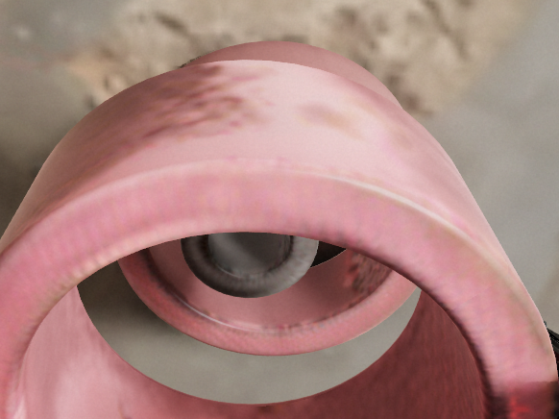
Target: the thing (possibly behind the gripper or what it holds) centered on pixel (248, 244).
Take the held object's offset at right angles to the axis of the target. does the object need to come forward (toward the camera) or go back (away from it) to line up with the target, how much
back, 16.3 mm
